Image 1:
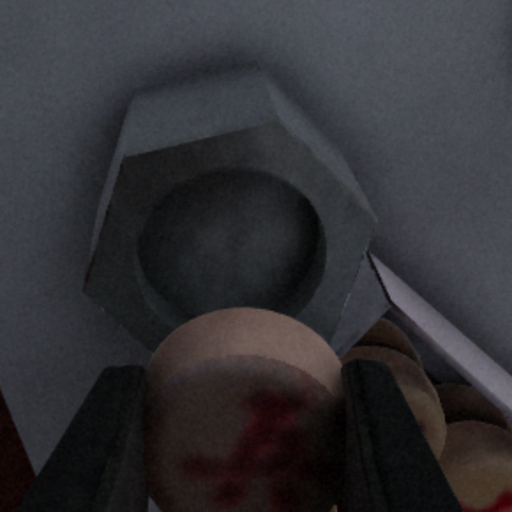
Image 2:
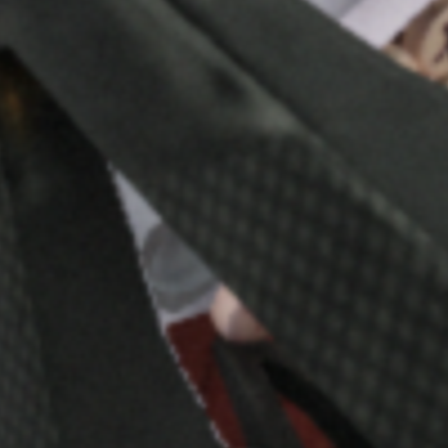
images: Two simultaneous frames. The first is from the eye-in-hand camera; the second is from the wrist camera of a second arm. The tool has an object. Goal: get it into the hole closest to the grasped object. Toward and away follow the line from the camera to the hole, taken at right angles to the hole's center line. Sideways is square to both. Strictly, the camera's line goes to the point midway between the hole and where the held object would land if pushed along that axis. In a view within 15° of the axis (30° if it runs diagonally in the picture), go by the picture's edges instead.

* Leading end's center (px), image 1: x=245, y=394
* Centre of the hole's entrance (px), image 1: x=231, y=257
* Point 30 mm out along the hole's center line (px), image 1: x=251, y=396
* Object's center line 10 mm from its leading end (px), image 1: x=243, y=456
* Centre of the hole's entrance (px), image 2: x=194, y=250
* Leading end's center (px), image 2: x=250, y=288
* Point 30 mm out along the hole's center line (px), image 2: x=248, y=304
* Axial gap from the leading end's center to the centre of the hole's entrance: 22.0 mm
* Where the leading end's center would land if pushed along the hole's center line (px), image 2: x=210, y=250
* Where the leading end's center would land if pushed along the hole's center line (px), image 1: x=231, y=293
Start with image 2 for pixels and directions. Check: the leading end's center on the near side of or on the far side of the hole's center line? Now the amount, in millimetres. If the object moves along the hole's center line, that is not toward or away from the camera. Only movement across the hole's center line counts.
Far side, 5.2 mm
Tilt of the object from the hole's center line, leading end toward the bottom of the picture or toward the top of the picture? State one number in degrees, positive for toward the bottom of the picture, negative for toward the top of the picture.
-6
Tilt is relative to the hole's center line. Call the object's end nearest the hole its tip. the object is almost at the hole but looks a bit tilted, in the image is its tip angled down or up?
its tip is angled up.
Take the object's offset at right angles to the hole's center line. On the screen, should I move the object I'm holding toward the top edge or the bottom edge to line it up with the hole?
bottom
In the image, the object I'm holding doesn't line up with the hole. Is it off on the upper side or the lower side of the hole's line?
upper
